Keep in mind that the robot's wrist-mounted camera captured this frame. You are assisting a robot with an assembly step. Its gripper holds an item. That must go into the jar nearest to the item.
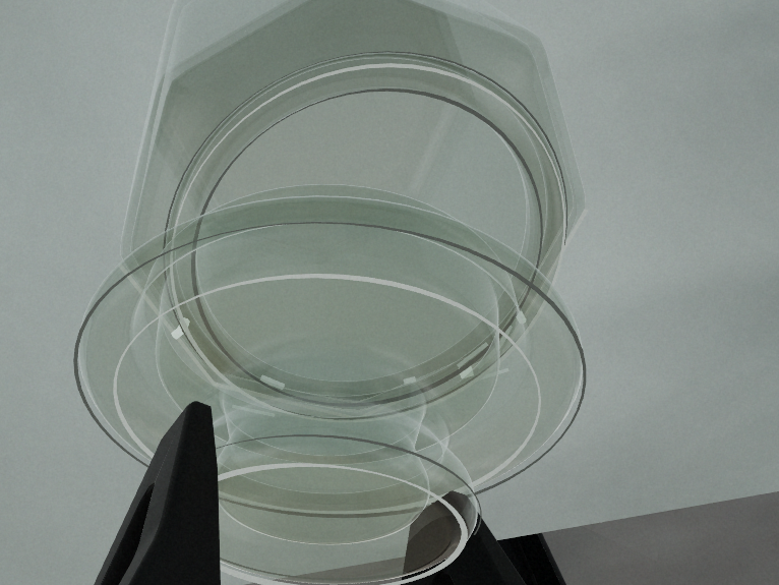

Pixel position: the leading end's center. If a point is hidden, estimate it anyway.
(326, 322)

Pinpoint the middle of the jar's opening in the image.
(367, 267)

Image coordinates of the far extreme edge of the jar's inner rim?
(403, 397)

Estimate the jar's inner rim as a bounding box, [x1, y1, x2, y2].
[194, 91, 542, 404]

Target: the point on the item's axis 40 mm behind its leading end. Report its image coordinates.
(318, 492)

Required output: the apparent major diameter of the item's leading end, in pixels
368 px

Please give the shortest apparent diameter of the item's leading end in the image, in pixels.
239 px

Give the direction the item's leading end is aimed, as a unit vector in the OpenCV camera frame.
[0.08, -0.81, 0.58]

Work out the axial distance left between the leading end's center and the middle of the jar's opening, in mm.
22 mm

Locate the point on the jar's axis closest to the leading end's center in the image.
(385, 317)

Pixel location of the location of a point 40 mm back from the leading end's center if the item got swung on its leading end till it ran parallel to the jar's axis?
(357, 448)

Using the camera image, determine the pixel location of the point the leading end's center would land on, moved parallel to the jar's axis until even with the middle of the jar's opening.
(314, 272)

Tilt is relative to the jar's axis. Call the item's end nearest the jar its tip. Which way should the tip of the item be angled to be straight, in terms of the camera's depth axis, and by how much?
Away from the camera, 15.1°

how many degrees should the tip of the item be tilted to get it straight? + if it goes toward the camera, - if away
-15.1°
